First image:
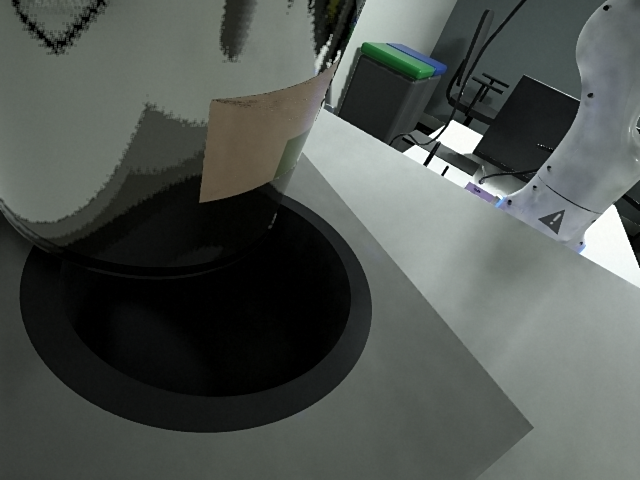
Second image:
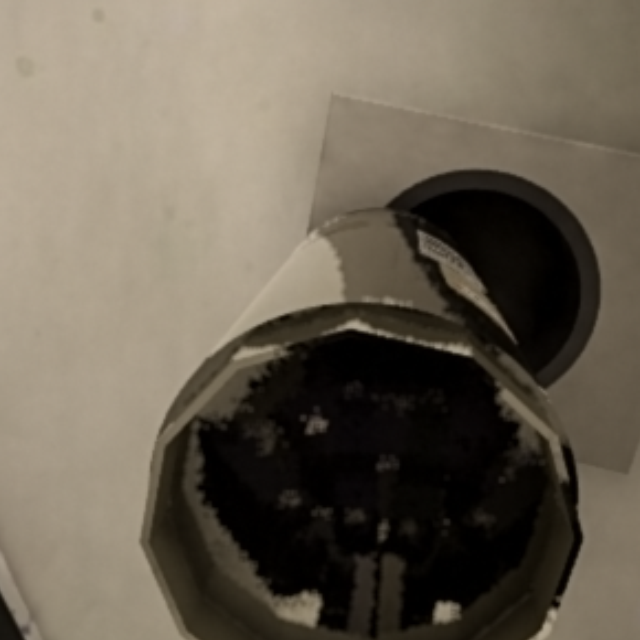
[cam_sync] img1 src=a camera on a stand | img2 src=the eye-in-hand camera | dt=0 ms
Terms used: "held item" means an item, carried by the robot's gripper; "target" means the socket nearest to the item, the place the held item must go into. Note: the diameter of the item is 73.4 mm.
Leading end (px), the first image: x=158, y=179
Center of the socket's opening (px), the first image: x=226, y=262
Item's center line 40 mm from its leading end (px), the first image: x=171, y=42
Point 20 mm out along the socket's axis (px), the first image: x=238, y=206
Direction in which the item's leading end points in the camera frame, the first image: [-0.38, 0.66, 0.65]
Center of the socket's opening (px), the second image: x=472, y=294
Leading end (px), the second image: x=378, y=310
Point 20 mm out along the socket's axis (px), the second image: x=473, y=309
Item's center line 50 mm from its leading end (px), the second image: x=374, y=359
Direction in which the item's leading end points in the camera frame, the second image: [0.03, -0.24, 0.97]
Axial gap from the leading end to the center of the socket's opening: 6.6 mm
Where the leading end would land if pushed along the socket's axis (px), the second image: x=381, y=306
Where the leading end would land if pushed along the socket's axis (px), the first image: x=157, y=197

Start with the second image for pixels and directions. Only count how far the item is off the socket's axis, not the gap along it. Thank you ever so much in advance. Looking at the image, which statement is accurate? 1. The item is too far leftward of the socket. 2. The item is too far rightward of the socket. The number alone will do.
1

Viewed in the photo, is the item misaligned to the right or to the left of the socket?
Left

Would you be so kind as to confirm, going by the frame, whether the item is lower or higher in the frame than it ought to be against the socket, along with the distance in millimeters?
Lower, 5.4 mm

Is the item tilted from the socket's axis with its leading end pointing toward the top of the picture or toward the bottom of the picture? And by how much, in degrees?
Up, 0.2°

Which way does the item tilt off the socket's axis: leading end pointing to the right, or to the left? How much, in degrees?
Left, 5.8°

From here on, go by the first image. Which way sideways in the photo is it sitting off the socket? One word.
left

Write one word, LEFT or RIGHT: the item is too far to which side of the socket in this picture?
LEFT
